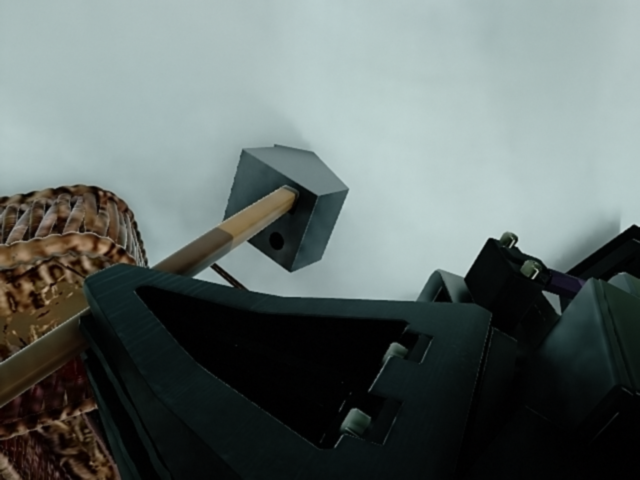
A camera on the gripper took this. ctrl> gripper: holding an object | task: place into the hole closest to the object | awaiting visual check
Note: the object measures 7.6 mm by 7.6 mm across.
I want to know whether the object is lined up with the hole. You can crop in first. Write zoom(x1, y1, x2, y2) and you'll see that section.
zoom(230, 140, 330, 240)
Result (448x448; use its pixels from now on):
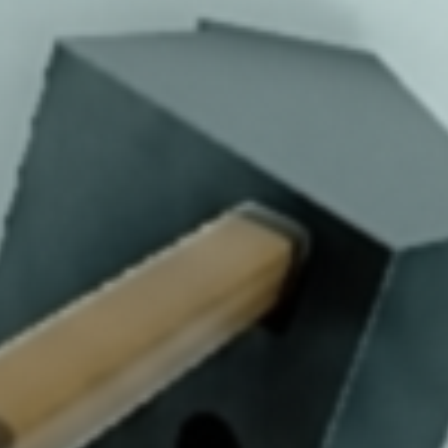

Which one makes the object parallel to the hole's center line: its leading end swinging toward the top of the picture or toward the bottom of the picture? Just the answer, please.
Down

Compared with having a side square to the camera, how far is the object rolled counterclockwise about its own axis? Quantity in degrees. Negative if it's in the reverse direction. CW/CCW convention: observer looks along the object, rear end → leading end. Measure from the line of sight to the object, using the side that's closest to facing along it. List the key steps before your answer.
Across its leading end, its midline runs from (234, 230) to (305, 264)
Square to the camera, that would run from (247, 213) to (292, 281)
So it's rolled about 34° counterclockwise
Answer: 34

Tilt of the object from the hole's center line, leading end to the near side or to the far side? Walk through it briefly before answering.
Leading end at (269, 247)
30 mm back along its center line: (128, 340)
If it were straight, that would be at (45, 292)
The difference has a component of 59.8 px to the near side
At about 9.03 px/mm, that's 59.8 / 9.03 = 6.6 mm
Its rear end leans asin(6.6 / 30) = 13° that way, so its leading end points to the far side
Answer: Far side

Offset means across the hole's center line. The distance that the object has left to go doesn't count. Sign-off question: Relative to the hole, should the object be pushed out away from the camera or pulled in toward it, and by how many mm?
Out away from the camera, 2.4 mm

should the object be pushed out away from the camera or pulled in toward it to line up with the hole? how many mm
pushed out away from the camera, 2.4 mm

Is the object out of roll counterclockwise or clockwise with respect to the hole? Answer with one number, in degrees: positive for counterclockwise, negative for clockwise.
0
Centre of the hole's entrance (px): (266, 283)
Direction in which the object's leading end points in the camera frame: [0.32, -0.34, 0.89]
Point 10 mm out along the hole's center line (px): (199, 298)
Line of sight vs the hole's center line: 39°
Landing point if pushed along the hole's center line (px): (279, 245)
